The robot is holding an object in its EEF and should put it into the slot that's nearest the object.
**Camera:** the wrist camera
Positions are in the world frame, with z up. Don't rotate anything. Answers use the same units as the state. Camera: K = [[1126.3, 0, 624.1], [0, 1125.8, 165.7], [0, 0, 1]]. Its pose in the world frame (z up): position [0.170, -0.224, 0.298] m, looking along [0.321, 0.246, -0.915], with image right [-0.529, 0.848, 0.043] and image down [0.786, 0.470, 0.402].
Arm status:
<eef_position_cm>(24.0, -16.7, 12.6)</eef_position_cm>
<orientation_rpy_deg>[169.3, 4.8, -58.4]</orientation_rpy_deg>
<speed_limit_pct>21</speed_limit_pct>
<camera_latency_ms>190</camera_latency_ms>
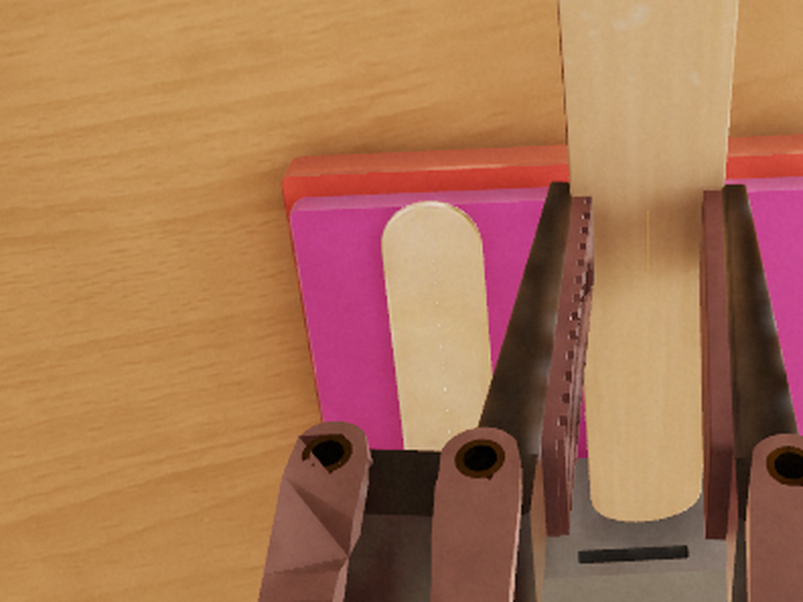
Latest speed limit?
21%
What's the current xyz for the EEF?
(24.0, -16.7, 12.6)
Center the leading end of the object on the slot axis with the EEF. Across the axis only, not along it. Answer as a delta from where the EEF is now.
(0.2, -0.2, 0.2)
